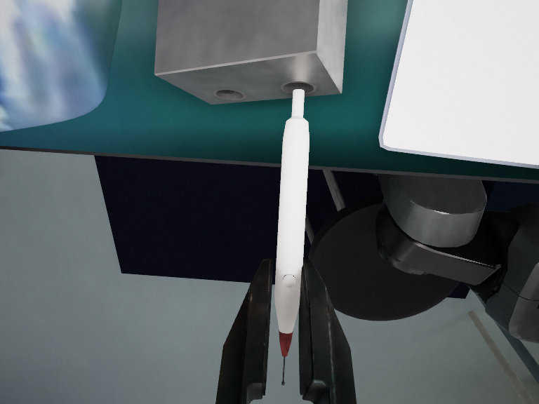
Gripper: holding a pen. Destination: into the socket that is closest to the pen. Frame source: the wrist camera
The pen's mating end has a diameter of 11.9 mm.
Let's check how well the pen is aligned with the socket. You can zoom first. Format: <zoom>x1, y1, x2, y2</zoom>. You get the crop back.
<zoom>220, 70, 360, 210</zoom>
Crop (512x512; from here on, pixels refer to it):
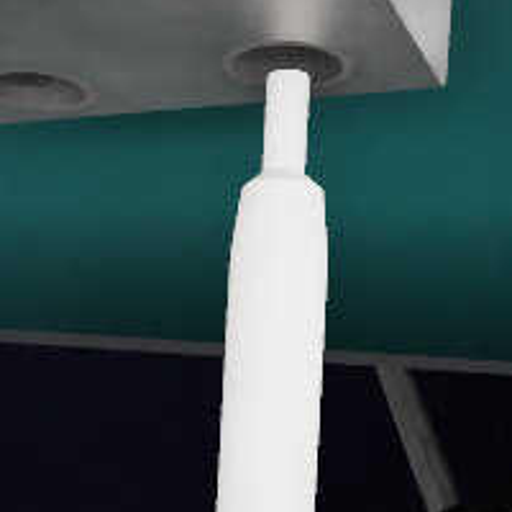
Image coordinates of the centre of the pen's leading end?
(288, 77)
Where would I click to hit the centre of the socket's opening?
(287, 66)
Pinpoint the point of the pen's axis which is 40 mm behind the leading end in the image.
(270, 400)
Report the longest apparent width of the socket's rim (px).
112 px
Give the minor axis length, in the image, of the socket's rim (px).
41 px
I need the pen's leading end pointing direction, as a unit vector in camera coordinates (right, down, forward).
[0.06, -1.00, 0.01]
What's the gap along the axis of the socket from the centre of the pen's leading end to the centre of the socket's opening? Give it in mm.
0.6 mm
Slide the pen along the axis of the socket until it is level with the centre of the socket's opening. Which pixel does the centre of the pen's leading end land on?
(288, 72)
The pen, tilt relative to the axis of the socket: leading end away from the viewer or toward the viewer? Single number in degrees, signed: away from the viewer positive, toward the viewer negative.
1
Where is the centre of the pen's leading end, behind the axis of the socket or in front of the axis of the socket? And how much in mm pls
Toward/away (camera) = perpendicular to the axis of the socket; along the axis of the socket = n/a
Behind, 2.1 mm
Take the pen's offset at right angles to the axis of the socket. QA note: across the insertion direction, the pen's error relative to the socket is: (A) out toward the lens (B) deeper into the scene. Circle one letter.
B
